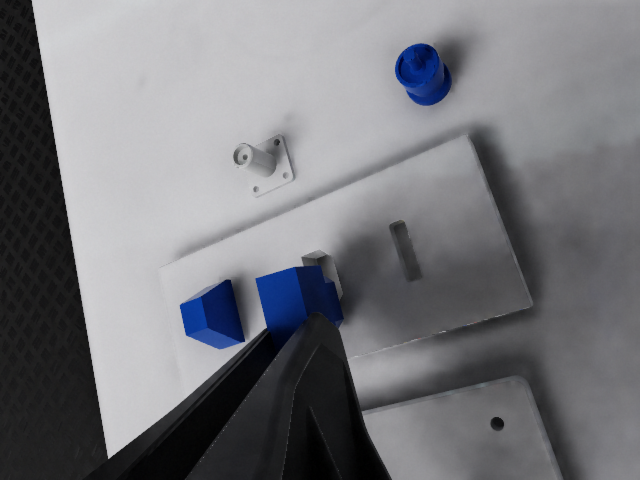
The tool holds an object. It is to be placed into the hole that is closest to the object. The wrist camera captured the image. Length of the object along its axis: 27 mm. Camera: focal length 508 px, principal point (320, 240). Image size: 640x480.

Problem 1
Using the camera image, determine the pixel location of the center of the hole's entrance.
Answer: (322, 280)
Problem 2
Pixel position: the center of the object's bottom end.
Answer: (326, 303)
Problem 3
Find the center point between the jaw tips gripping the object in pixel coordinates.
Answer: (299, 328)
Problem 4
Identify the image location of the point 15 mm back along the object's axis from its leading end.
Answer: (304, 308)
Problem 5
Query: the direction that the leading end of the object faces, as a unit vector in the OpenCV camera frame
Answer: [0.40, 0.02, 0.92]
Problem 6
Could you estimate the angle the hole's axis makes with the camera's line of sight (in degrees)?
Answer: 26
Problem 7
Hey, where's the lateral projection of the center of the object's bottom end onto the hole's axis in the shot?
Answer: (319, 279)
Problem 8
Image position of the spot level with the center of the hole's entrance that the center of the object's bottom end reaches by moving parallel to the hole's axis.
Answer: (329, 303)
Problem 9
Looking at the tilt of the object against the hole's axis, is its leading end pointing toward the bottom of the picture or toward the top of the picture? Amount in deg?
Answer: 4 degrees up
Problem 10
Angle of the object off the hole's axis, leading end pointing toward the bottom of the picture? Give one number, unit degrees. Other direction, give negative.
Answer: -4
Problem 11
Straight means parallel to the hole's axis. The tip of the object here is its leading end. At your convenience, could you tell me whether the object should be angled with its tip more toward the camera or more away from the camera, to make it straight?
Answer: Toward
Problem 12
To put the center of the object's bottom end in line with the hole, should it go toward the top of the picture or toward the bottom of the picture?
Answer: up
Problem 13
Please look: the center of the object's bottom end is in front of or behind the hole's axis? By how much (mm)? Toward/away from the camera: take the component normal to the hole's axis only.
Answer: 2 mm in front
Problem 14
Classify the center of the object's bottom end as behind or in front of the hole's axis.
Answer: in front
